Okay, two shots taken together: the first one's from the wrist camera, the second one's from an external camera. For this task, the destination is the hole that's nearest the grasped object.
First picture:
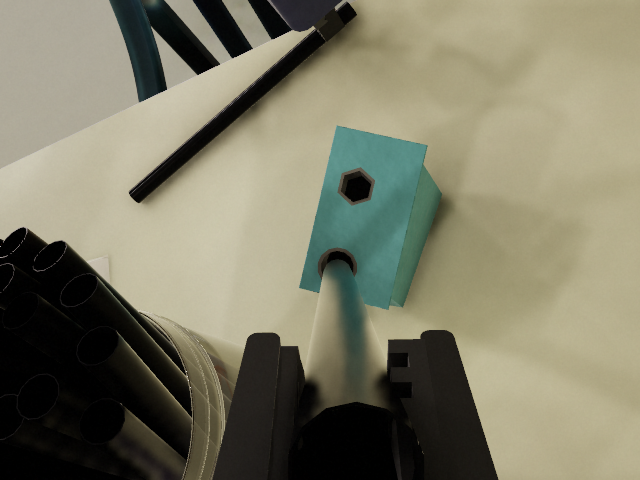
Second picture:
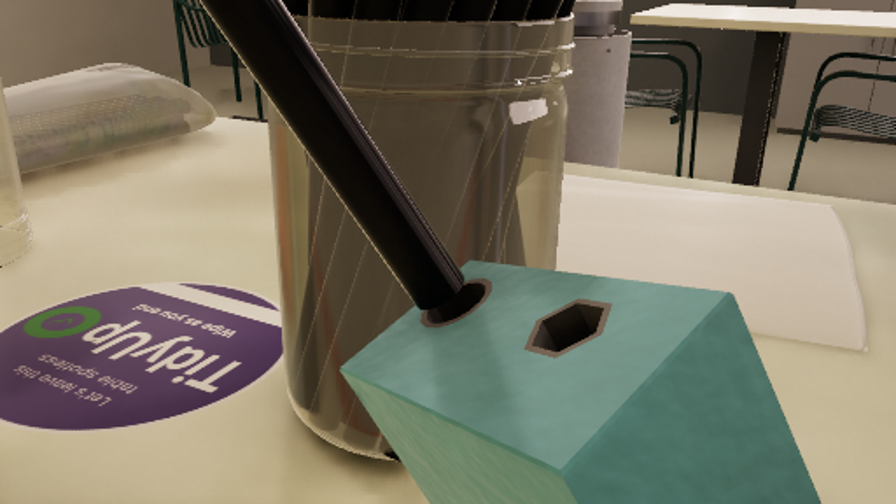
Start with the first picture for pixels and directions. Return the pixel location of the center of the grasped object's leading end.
[337, 273]
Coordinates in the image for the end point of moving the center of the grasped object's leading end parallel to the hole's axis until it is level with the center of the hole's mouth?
[338, 272]
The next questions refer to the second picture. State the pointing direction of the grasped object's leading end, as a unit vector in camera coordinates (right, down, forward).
[0.51, 0.77, 0.39]
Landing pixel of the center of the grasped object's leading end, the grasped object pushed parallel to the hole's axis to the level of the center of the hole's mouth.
[447, 303]
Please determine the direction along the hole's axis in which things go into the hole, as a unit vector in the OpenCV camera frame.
[0.47, 0.82, 0.34]
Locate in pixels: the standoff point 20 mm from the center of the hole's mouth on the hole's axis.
[408, 220]
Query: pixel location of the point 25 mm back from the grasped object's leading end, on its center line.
[373, 193]
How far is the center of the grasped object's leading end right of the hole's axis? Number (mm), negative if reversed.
-2
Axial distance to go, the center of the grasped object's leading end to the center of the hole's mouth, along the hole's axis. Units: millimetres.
3 mm
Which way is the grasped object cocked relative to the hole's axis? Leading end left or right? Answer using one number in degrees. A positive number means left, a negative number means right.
-4
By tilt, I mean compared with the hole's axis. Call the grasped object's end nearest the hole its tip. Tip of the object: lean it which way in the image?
Left
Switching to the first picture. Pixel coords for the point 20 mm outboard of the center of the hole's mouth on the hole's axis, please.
[333, 271]
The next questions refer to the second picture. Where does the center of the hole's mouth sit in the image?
[456, 302]
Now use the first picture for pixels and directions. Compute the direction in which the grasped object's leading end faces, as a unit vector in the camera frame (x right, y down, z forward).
[0.02, -0.03, 1.00]
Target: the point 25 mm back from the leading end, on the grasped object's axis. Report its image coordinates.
[338, 278]
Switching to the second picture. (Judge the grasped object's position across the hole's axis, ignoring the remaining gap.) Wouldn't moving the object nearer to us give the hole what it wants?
Yes
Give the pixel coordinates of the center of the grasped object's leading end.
[440, 291]
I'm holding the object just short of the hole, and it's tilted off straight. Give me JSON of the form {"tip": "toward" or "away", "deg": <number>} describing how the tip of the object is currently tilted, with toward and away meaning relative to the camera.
{"tip": "away", "deg": 3}
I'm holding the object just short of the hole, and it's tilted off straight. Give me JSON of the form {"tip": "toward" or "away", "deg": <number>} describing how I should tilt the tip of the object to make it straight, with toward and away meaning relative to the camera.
{"tip": "toward", "deg": 3}
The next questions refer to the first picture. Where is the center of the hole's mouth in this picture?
[337, 267]
